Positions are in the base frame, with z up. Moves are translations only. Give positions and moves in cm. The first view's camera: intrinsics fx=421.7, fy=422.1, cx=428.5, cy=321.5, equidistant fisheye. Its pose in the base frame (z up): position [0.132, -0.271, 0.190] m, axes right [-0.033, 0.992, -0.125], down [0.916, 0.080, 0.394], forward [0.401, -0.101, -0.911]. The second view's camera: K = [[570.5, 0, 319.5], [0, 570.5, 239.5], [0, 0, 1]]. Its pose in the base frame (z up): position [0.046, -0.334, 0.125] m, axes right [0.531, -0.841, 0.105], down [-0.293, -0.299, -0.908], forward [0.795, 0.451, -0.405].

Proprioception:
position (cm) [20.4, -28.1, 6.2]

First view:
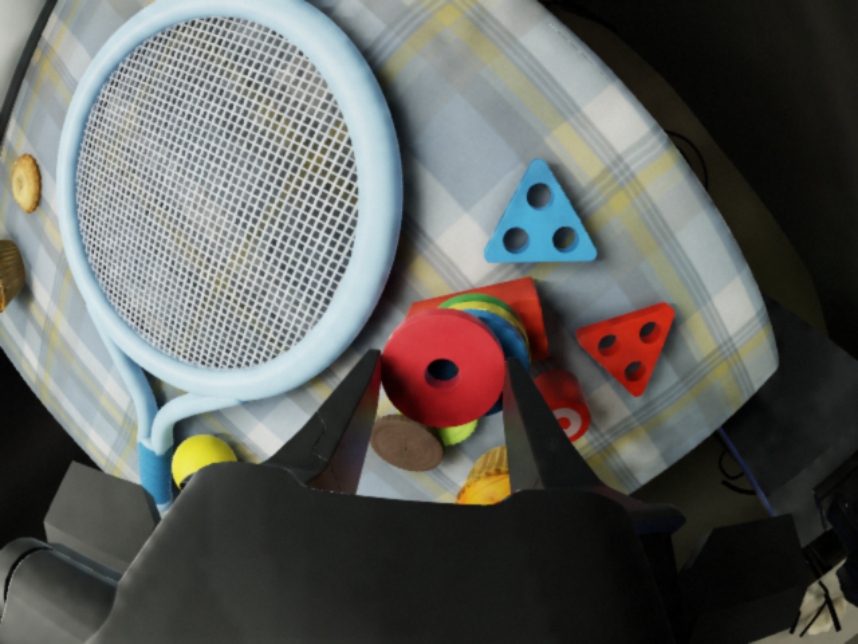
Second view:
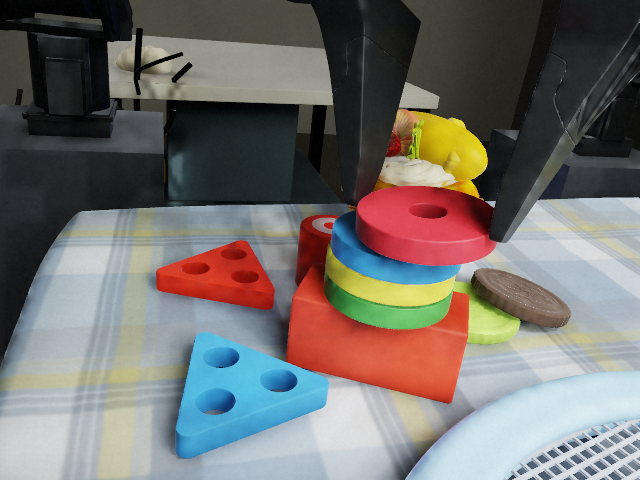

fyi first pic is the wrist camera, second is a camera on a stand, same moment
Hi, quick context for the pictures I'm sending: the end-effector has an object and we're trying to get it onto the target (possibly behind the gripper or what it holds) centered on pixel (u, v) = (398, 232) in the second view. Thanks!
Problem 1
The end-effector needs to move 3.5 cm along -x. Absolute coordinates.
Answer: [16.9, -28.1, 6.2]

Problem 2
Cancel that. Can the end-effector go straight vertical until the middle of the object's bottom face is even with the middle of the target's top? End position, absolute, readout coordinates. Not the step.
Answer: [20.4, -28.1, 5.8]
